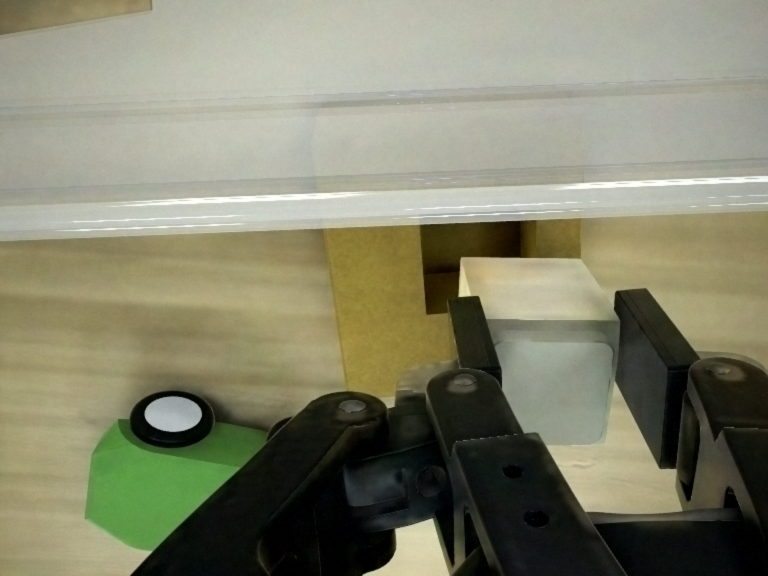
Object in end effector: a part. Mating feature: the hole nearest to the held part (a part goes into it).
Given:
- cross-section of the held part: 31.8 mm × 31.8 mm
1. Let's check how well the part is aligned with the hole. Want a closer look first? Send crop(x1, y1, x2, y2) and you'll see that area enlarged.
crop(320, 120, 670, 470)
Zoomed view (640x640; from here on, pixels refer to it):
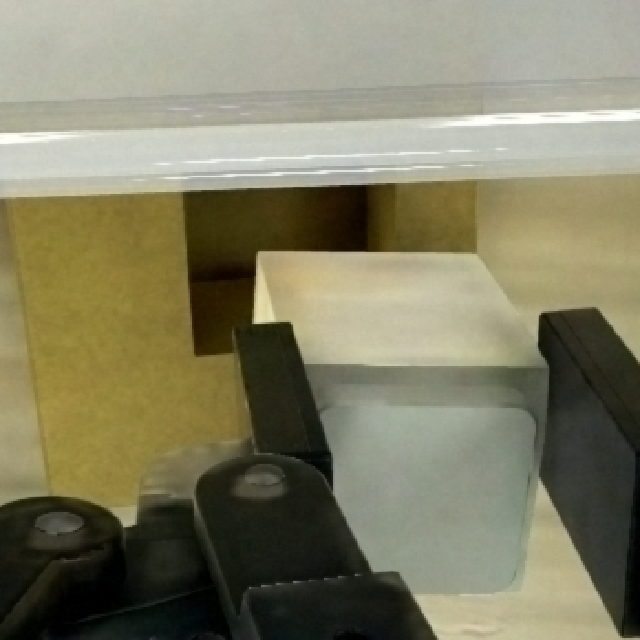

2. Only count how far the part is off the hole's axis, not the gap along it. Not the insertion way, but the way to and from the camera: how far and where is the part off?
8.6 mm too far from the camera

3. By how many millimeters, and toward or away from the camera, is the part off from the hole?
8.6 mm away from the camera.

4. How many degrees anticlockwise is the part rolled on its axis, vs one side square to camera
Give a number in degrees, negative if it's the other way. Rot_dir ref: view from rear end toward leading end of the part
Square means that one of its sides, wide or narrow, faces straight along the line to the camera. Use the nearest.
-23

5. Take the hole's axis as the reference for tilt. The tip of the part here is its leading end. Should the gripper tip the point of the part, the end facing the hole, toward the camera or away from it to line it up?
Toward the camera

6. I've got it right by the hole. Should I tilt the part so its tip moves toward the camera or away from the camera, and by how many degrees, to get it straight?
Tip toward the camera, 6°

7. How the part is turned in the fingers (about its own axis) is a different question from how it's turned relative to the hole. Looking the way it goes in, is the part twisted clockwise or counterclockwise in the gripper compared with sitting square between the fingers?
It's twisted clockwise in the gripper.

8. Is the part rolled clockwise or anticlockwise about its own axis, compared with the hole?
clockwise

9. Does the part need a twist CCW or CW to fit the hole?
It needs a 6° twist CCW.
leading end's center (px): [358, 351]
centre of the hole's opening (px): [291, 259]
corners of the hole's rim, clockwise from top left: [180, 172], [396, 153], [394, 339], [194, 356]
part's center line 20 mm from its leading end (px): [381, 413]
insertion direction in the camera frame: [-0.01, -0.48, 0.88]
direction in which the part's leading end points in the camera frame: [0.01, -0.39, 0.92]
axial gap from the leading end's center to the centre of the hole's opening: 18.1 mm
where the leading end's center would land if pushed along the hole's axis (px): [339, 293]
